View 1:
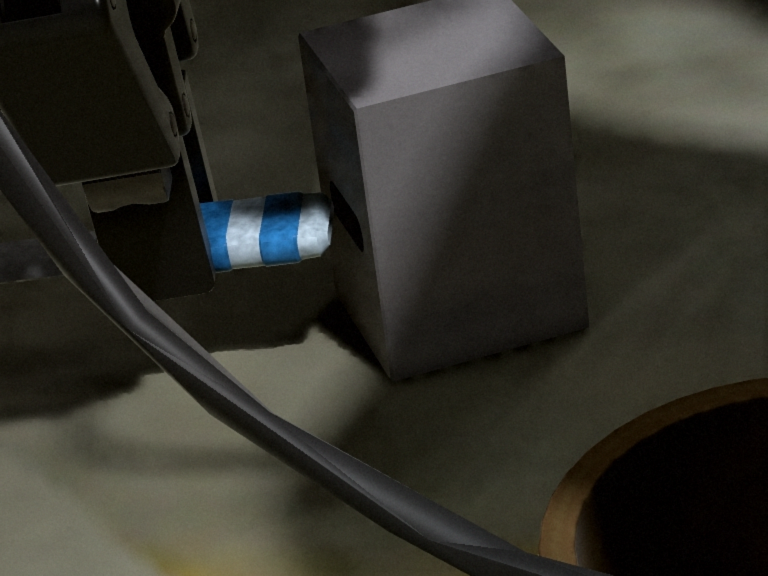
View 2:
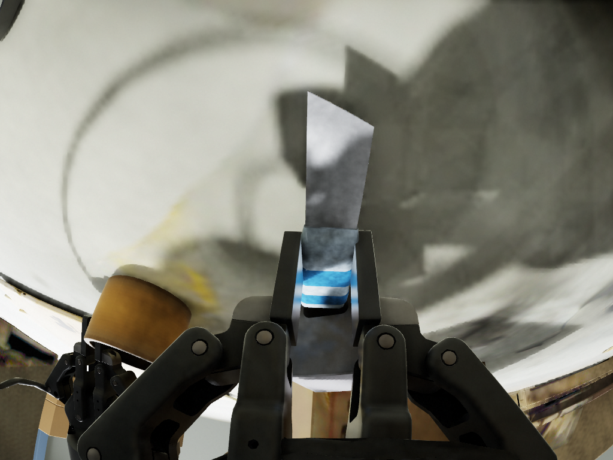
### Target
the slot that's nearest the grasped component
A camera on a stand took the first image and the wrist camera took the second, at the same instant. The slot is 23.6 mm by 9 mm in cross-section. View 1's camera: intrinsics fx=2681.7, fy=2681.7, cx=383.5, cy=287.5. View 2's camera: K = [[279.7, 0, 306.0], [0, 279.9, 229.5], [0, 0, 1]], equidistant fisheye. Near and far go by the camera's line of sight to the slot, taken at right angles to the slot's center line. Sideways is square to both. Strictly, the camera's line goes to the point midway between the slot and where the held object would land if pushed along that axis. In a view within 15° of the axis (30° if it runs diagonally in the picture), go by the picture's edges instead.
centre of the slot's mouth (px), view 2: [325, 307]
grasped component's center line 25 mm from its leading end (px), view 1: [217, 236]

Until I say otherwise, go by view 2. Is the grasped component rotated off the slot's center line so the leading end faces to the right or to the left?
left

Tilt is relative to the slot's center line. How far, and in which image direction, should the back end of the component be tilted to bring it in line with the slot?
19° to the left

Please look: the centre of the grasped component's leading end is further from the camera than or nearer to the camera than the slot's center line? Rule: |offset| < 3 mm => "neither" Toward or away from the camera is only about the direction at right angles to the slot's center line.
neither

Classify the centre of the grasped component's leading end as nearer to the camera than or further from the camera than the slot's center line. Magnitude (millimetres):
0 mm
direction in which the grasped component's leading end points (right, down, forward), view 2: [-0.01, 0.71, 0.71]
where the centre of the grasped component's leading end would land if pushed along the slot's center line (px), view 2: [324, 307]

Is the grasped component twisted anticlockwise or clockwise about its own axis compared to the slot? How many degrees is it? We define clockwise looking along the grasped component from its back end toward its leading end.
0 degrees
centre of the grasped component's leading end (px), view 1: [330, 222]
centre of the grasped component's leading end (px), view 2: [322, 304]
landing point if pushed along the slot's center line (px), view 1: [347, 218]
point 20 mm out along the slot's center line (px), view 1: [258, 239]
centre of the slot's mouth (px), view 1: [346, 216]

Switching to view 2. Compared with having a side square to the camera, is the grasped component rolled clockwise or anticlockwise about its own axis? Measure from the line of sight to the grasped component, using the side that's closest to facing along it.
anticlockwise
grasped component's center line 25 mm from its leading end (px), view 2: [325, 274]
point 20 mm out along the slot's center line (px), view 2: [312, 288]
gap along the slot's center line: 4 mm
